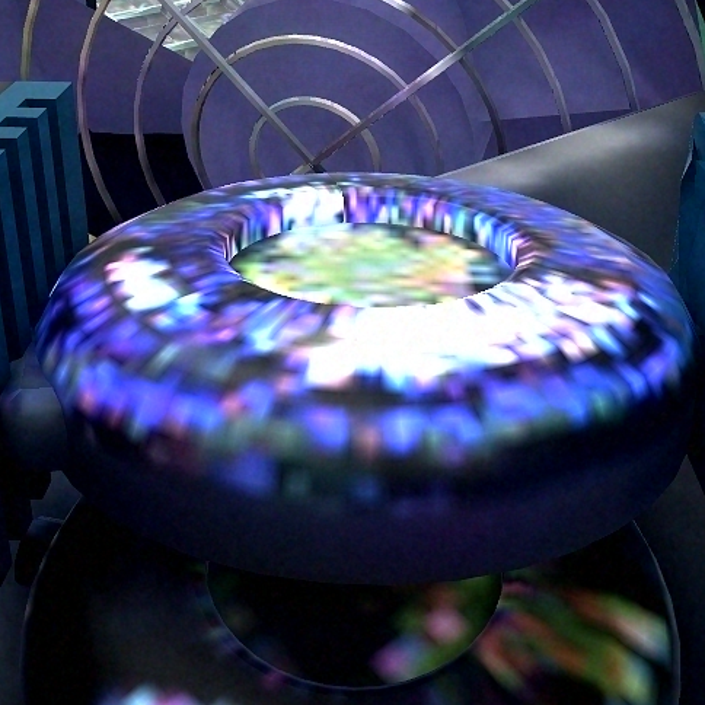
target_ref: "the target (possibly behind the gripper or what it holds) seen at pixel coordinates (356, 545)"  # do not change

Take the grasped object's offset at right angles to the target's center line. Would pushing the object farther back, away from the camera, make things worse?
Yes

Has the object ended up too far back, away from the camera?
Yes

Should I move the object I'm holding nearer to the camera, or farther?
I should move it nearer.

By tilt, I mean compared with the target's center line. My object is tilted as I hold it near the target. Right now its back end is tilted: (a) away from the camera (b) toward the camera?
a

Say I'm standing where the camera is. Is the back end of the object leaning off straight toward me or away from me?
Away
